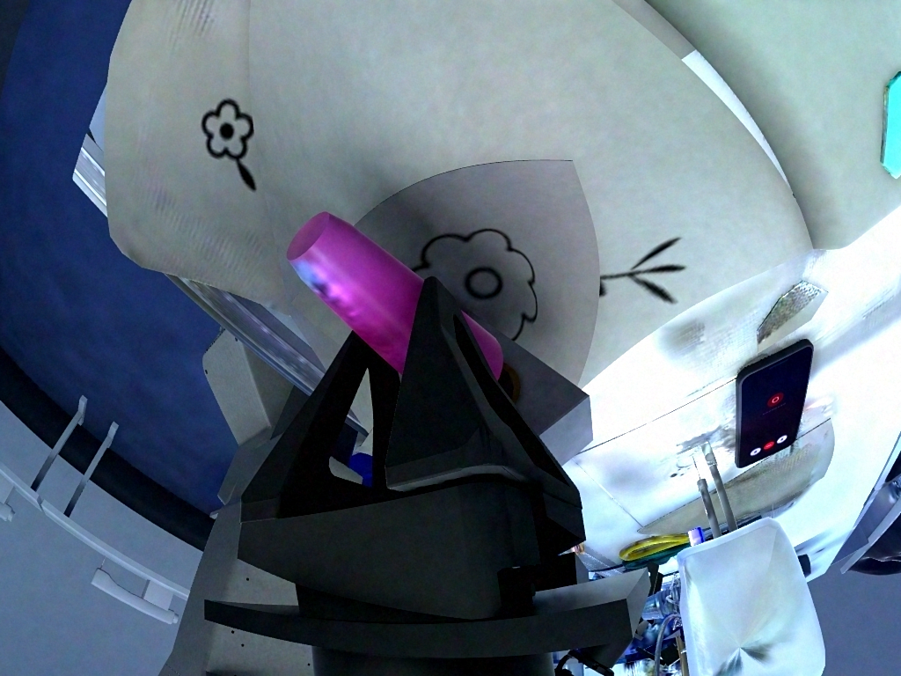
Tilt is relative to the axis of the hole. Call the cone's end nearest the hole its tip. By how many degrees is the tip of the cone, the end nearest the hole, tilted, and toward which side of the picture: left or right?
17° to the right

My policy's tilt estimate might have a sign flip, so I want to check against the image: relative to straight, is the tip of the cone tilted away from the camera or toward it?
The tip is tilted away from the camera.

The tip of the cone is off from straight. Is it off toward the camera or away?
away

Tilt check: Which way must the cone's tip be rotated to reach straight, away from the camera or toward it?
The tip must be rotated 11° toward the camera.

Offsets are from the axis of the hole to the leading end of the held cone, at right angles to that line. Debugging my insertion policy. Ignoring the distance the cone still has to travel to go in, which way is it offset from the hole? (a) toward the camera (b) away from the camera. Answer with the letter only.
a

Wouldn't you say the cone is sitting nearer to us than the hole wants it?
Yes

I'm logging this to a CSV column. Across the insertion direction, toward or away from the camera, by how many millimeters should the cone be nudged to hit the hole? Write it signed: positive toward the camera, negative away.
-3.1
